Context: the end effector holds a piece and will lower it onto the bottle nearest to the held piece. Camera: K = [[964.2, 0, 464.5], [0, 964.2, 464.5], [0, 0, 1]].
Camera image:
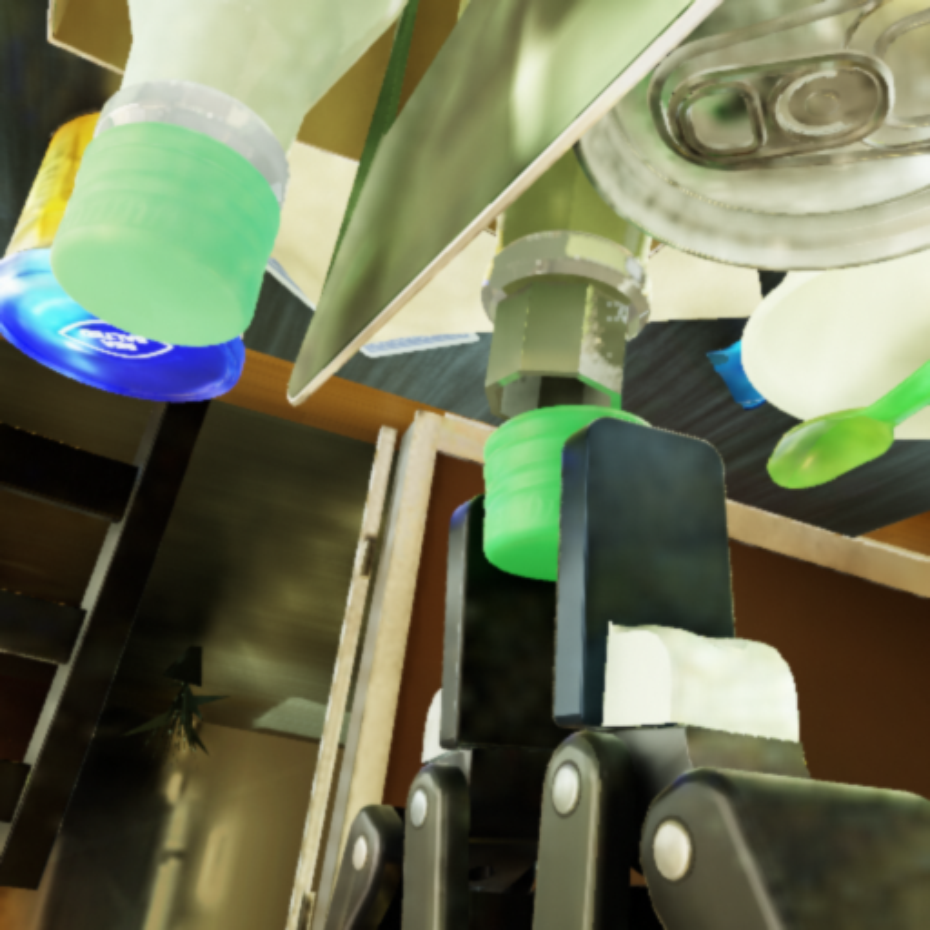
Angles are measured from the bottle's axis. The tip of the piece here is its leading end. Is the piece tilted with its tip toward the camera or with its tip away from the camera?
It's tilted 3° with its tip toward the camera.
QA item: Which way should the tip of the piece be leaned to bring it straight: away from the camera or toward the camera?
The tip should be leaned 3° away from the camera.
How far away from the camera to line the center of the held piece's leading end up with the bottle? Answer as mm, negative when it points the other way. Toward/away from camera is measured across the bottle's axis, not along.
-2.4
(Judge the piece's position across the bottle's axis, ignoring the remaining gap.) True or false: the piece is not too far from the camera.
False
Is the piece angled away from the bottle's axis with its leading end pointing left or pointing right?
Left
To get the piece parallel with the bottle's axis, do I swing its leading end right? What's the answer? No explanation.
Yes
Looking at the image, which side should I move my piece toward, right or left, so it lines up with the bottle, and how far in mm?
Left, 3.4 mm
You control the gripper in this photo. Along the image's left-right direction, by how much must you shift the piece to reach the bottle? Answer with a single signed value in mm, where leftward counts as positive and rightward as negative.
+3.4 mm
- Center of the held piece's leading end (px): [573, 438]
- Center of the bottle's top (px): [553, 404]
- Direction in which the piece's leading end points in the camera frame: [0.03, -0.93, 0.37]
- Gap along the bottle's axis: 3.8 mm
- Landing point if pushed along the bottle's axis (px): [576, 415]
